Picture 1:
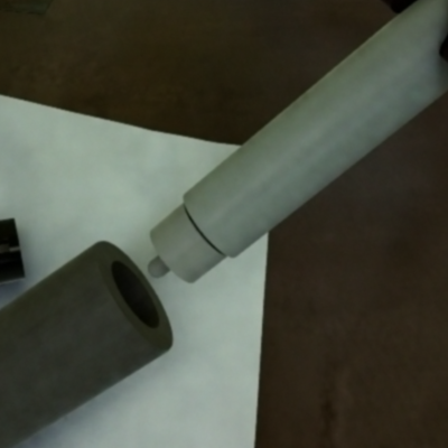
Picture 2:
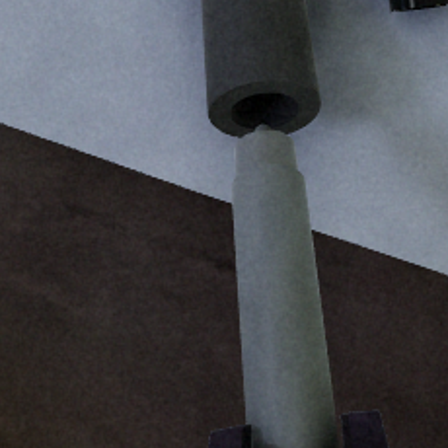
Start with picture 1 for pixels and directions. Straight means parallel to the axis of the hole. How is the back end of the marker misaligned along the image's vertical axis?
Tilted up
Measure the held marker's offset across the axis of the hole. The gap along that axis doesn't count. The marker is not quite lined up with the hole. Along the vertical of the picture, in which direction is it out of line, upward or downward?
Upward
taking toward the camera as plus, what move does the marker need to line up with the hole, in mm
-3.3 mm
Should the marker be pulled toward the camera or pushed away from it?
pushed
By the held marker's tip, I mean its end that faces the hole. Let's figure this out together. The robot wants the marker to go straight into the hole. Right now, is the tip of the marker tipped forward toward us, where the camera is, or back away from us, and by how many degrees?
Back away from us, 6 degrees.
